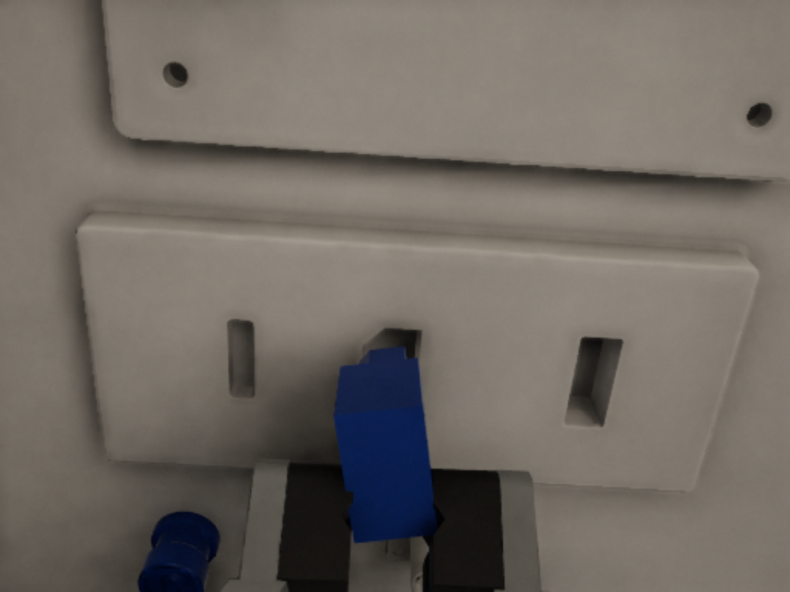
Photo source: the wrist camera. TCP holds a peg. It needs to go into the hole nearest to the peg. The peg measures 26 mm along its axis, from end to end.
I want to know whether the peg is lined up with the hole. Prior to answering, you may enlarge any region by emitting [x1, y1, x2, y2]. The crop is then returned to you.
[230, 200, 540, 510]
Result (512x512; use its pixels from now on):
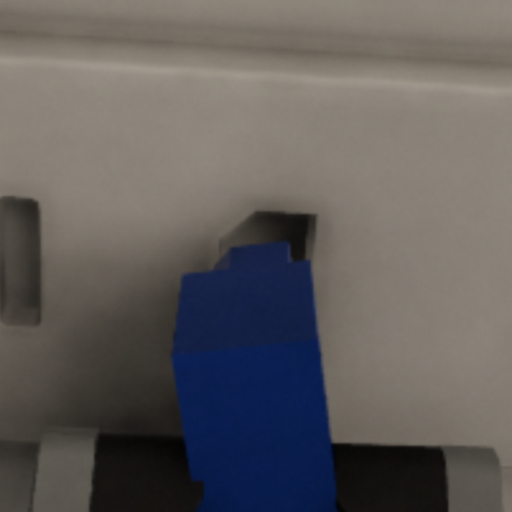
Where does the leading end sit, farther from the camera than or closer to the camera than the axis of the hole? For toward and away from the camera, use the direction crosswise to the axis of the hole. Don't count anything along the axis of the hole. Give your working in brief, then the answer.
Leading end at (259, 317), hole at (264, 285)
Gap along the axis ≈ 9.4 mm
Pushed straight in, it lands at (260, 269)
Its miss has a component of 16.6 px closer to the camera
Scale that way ≈ 7.69 px/mm
Offset = 16.6 / 7.69 = 2.2 mm
Final answer: closer
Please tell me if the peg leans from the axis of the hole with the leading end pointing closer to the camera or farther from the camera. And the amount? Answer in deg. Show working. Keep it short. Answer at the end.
Leading end at (259, 317)
20 mm back along its center line: (259, 417)
If it were straight, that would be at (256, 443)
The difference has a component of 24.2 px closer to the camera
At about 8.88 px/mm, that's 24.2 / 8.88 = 2.7 mm
Its rear end leans asin(2.7 / 20) = 8° that way, so its leading end points farther from the camera
Final answer: farther, 8°
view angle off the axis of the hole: 33°
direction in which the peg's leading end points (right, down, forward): [-0.01, -0.33, 0.94]
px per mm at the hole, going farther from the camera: 7.6
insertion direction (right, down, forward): [0.00, -0.46, 0.89]
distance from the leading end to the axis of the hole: 2.2 mm
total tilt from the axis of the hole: 8°
